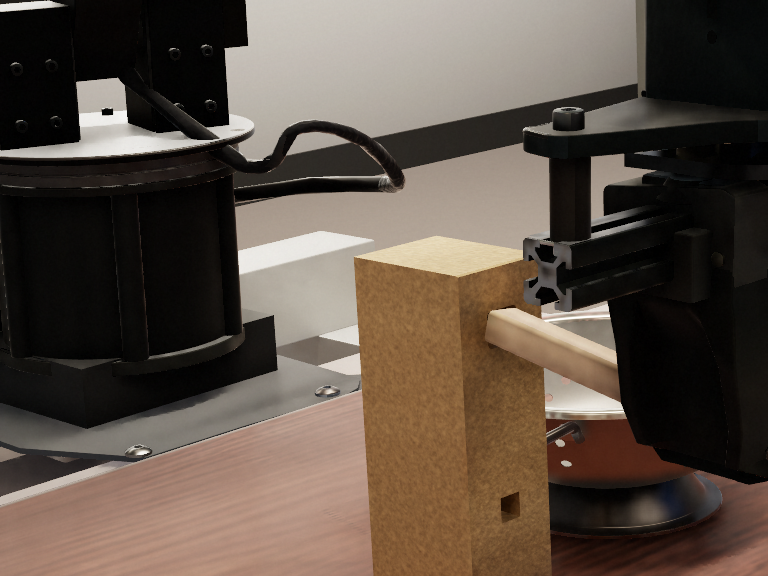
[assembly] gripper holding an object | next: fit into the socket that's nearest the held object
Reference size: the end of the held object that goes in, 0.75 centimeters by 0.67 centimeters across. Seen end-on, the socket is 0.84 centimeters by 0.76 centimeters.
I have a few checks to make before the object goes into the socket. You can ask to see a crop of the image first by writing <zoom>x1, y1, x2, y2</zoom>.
<zoom>430, 240, 640, 450</zoom>
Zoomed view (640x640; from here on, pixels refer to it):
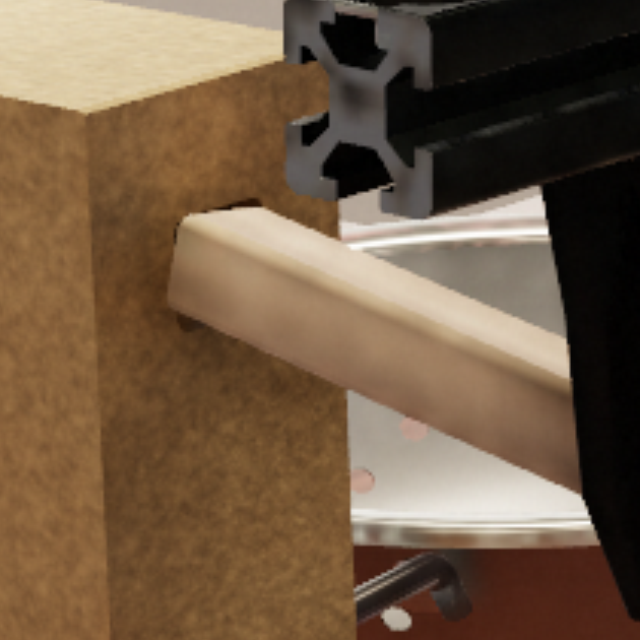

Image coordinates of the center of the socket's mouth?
[220, 264]

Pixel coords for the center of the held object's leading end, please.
[208, 254]

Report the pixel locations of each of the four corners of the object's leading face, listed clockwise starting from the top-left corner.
[175, 211], [256, 200], [240, 296], [159, 309]

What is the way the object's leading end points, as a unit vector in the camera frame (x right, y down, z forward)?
[-0.67, -0.29, 0.69]

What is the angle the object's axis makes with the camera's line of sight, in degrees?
50 deg

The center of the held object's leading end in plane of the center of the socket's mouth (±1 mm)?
yes

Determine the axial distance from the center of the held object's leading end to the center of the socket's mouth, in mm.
0.8 mm

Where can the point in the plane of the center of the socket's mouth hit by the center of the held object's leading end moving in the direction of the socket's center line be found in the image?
[199, 252]

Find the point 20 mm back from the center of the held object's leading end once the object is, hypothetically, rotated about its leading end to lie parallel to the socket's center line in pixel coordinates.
[440, 303]

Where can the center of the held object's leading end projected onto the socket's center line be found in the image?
[229, 266]

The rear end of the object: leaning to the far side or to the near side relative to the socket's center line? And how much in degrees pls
far side, 3 deg

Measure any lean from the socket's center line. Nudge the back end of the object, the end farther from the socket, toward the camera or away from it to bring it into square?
Toward the camera

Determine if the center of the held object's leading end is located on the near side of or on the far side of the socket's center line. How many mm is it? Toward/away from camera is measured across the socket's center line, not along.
near side, 2.2 mm

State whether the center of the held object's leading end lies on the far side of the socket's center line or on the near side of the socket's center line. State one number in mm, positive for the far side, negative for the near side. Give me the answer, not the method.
-2.2

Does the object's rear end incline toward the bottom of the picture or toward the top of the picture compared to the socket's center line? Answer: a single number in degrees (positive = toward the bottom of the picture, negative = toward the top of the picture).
9

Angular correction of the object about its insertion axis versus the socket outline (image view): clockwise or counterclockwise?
counterclockwise

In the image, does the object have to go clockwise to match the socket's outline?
No.
